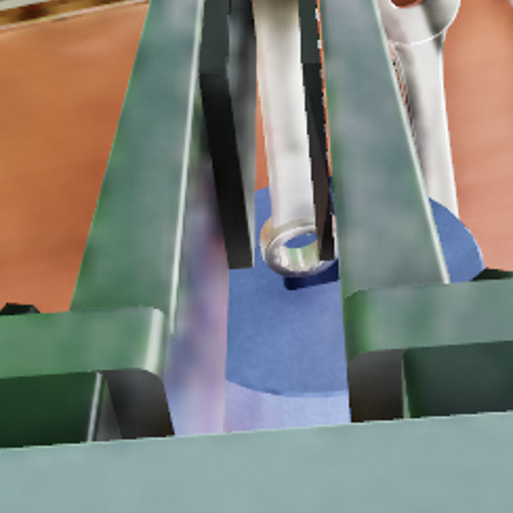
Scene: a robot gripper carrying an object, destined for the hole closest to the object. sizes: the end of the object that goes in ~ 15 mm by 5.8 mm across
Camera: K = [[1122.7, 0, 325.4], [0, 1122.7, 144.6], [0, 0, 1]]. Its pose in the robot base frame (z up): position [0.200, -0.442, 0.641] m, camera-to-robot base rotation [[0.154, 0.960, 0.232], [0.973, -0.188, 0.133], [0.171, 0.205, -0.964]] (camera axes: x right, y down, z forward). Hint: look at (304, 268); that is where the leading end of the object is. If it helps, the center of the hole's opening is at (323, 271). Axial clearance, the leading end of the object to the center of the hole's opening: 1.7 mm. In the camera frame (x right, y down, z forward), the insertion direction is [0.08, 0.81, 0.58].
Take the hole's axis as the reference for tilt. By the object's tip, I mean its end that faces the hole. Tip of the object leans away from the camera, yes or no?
Yes
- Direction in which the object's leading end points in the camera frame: [0.06, 0.73, 0.68]
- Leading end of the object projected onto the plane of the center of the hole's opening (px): (305, 274)
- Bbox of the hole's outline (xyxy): [279, 252, 367, 291]
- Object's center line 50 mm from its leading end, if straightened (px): (277, 38)
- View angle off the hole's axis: 48°
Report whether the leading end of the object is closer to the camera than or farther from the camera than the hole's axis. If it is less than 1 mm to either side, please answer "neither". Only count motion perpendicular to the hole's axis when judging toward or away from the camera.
neither
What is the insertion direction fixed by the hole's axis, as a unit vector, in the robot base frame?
[0.92, 0.00, -0.38]
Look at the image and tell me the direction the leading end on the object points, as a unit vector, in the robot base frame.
[0.87, 0.02, -0.50]
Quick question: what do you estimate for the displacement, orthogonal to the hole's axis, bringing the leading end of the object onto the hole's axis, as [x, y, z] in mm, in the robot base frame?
[0.1, 3.5, 0.2]
